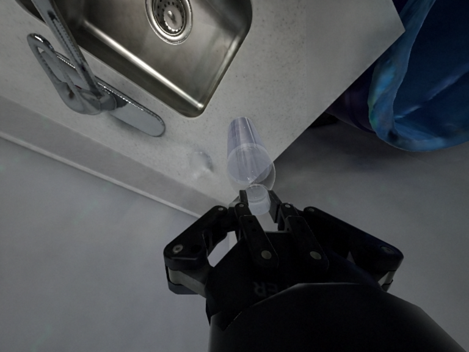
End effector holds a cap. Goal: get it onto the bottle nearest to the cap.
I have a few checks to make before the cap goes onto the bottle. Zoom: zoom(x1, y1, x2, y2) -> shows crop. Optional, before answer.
zoom(200, 110, 300, 210)
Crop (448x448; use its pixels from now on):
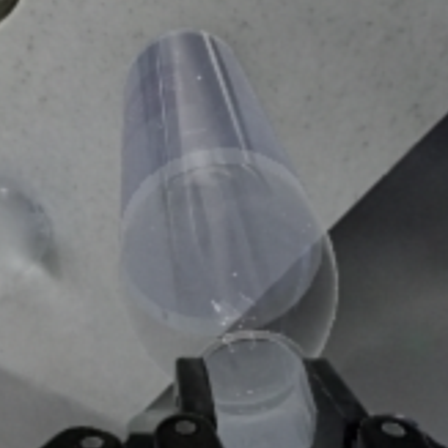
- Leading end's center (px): (250, 382)
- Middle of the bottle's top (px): (248, 382)
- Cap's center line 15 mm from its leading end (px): (257, 425)
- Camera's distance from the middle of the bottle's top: 17.5 cm
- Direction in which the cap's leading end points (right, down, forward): [-0.01, -0.59, 0.81]
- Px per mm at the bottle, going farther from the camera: 2.7
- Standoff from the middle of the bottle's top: 1.9 mm
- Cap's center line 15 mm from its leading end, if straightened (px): (259, 424)
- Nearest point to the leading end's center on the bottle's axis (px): (249, 387)
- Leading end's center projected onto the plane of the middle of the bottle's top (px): (248, 377)

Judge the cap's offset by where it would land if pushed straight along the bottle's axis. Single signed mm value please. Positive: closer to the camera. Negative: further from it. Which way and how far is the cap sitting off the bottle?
1.7

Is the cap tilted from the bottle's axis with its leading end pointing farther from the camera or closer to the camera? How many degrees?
Closer, 1°
